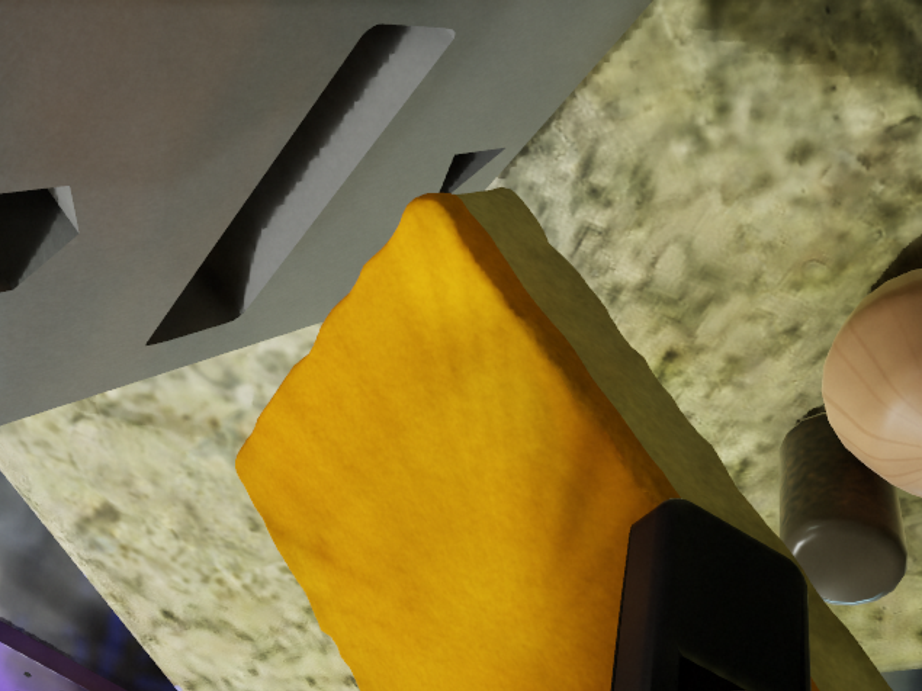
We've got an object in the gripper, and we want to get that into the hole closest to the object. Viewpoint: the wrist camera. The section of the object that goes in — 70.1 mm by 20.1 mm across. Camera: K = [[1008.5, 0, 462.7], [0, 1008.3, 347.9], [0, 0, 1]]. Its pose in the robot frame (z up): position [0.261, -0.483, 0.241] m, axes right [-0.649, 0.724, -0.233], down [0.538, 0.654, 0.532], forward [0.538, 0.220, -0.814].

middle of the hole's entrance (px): (291,198)
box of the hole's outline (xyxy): [142, 23, 461, 348]
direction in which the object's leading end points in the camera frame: [-0.55, -0.78, 0.30]
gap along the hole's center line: 22 mm
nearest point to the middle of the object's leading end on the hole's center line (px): (373,305)
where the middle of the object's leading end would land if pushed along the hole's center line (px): (271,222)

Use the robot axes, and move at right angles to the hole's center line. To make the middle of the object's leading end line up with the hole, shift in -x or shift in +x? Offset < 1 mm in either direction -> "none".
-x

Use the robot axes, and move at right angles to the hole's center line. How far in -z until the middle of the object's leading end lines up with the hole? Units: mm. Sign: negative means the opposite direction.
1

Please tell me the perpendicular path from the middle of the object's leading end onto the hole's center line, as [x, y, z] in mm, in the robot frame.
[-5.5, -0.1, -0.8]

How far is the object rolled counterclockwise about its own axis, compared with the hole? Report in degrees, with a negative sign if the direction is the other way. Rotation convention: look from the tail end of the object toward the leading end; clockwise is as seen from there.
5

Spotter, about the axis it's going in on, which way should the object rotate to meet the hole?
Clockwise

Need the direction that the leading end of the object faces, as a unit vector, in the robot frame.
[0.09, -0.84, -0.53]

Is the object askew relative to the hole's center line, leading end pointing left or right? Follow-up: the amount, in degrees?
3° right

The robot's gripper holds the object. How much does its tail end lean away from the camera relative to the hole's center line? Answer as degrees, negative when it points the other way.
-7

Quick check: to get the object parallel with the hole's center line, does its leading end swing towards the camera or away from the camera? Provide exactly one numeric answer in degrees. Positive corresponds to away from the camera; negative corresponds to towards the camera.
-7

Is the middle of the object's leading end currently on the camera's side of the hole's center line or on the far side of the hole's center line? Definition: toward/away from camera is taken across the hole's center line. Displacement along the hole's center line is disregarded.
far side
